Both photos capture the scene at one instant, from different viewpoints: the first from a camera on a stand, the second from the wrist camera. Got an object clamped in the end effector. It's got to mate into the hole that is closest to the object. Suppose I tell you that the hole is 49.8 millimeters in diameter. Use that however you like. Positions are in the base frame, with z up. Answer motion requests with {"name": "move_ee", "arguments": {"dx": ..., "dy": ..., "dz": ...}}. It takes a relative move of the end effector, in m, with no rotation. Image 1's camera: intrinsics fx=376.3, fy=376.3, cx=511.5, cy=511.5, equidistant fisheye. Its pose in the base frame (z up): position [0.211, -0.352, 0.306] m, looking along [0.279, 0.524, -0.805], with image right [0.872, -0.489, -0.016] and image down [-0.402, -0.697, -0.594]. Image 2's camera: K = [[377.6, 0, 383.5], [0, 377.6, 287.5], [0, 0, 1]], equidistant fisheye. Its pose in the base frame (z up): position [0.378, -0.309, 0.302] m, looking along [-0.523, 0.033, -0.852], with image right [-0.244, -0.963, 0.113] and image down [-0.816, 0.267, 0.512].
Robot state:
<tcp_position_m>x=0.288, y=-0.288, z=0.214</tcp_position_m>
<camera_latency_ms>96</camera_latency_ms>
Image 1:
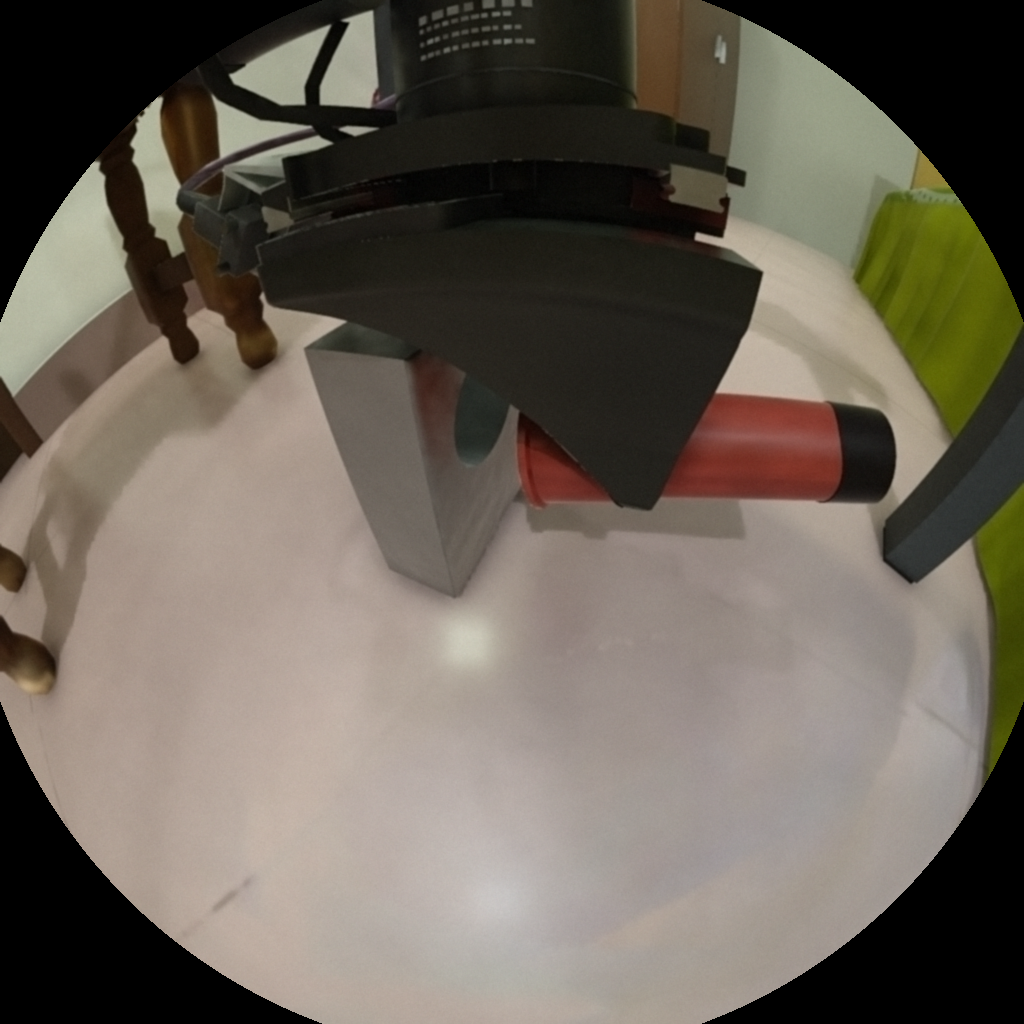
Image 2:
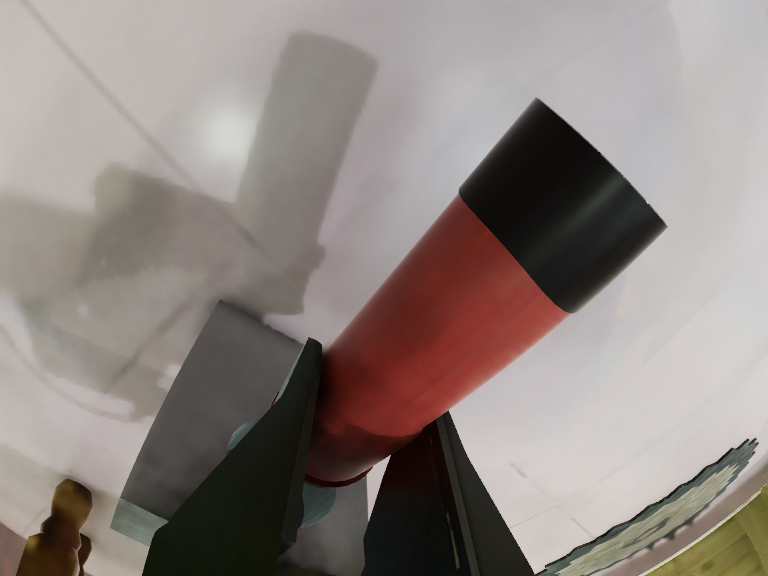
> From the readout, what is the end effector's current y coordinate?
-0.288

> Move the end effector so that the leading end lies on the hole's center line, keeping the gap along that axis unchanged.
{"name": "move_ee", "arguments": {"dx": 0.004, "dy": 0.003, "dz": 0.009}}

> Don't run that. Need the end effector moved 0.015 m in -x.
{"name": "move_ee", "arguments": {"dx": -0.015, "dy": 0.000, "dz": 0.000}}
